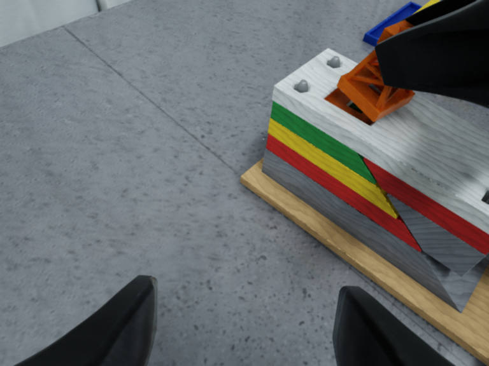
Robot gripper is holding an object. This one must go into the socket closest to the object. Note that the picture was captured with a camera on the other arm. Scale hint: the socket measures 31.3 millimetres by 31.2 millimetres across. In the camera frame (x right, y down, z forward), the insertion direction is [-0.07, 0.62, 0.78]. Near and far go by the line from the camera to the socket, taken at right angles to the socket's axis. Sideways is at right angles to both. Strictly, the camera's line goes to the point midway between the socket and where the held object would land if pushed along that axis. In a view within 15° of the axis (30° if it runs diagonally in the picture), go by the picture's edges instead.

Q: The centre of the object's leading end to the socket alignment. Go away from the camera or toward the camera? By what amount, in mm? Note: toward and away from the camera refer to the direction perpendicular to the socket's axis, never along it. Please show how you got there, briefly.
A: Leading end at [372, 95], socket at [360, 98]
Gap along the axis ≈ 5.7 mm
Pushed straight in, it lands at [369, 103]
Its miss has a component of 2.2 px toward the camera
Scale that way ≈ 1.09 px/mm
Offset = 2.2 / 1.09 = 2.0 mm
Answer: 2.0 mm away

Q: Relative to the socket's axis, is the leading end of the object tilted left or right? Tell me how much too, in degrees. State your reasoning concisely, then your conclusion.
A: Leading end at [372, 95]
10 mm back along its center line: [380, 81]
If it were straight, that would be at [378, 80]
The difference has a component of 2.3 px right
At about 1.91 px/mm, that's 2.3 / 1.91 = 1.2 mm
Its upper end leans asin(1.2 / 10) = 7° that way, so its leading end points left
Answer: 7° left

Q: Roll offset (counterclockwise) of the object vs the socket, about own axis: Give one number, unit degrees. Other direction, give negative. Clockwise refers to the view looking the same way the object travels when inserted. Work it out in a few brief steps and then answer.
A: Across its leading end, its midline runs from [354, 77] to [391, 113]
Matched to the socket, that would run from [350, 79] to [394, 110]
So it's rolled about 12° clockwise
Answer: -12

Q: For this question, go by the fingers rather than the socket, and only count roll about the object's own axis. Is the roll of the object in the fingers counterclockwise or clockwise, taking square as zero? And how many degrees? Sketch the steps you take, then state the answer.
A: Across its leading end, its midline runs from [354, 77] to [391, 113]
Square in the fingers, that would run from [350, 80] to [394, 110]
So it's rolled about 12° clockwise
Answer: 12° clockwise

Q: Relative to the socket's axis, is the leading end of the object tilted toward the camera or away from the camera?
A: away

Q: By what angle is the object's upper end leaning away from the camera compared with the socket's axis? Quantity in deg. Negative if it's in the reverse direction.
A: -3
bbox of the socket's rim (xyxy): [322, 73, 398, 125]
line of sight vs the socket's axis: 53°
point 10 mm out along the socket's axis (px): [366, 83]
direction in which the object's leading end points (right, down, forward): [-0.16, 0.53, 0.84]
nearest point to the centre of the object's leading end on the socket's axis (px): [363, 90]
